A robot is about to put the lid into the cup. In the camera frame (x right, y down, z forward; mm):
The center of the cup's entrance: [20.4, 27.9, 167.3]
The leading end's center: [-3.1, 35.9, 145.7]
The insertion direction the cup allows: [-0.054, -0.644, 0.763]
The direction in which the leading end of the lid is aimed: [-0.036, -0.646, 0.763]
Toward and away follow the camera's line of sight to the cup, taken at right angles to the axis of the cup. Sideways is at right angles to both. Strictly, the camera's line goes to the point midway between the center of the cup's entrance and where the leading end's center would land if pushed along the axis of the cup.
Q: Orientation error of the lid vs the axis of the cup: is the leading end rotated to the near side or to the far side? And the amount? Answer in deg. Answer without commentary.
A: 0 degrees
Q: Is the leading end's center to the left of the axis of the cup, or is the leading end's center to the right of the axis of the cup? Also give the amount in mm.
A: Left, 24 mm
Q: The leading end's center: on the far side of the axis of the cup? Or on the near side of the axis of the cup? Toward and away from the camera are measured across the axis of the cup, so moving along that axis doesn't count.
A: Near side
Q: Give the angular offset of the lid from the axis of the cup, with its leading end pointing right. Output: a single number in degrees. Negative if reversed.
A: 1
